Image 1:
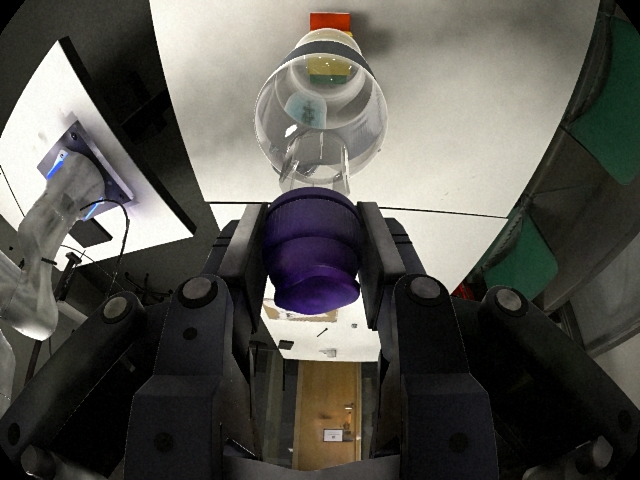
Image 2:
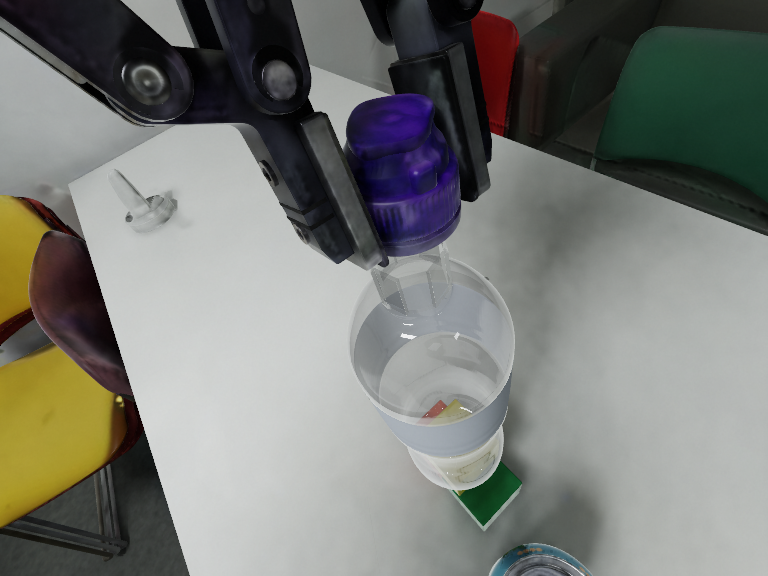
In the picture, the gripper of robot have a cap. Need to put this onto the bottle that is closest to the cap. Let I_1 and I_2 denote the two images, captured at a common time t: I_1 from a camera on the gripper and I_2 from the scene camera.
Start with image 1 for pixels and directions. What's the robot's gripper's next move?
Swing the cap's rear end 4 degrees left, pivoting on its leading end. Move the cap 0.0026 m closer to the camera. Then slide it straight on.
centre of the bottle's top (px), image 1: (314, 188)
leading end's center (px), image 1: (312, 223)
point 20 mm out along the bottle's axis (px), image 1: (311, 229)
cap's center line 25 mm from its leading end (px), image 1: (313, 288)
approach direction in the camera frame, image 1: [0.04, -0.78, 0.62]
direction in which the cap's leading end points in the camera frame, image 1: [-0.03, -0.78, 0.63]
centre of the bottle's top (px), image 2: (405, 248)
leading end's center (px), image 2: (402, 216)
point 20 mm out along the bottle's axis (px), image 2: (393, 199)
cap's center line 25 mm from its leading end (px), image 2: (388, 132)
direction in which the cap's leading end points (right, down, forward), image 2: [0.17, 0.64, 0.75]
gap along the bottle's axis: 0.0149 m
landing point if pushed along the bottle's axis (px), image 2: (411, 251)
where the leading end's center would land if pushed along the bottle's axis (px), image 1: (314, 193)
